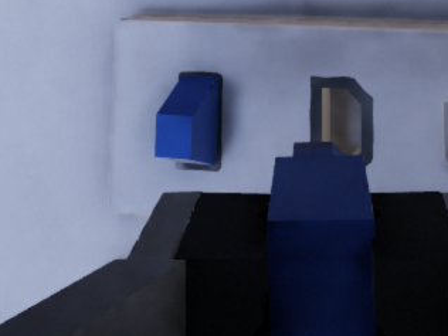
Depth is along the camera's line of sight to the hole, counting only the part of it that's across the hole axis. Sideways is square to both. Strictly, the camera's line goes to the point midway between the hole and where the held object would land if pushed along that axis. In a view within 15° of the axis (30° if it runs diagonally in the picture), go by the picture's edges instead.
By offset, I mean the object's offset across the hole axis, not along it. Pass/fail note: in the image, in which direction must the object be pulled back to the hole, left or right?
Left
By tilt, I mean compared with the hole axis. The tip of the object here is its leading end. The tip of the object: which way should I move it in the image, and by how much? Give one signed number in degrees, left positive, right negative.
-13°
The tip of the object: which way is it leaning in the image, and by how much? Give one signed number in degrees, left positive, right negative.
13°
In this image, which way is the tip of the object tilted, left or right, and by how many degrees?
Left, 13 degrees
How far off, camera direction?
8.5 mm too close to the camera.
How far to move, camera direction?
8.5 mm away from the camera.
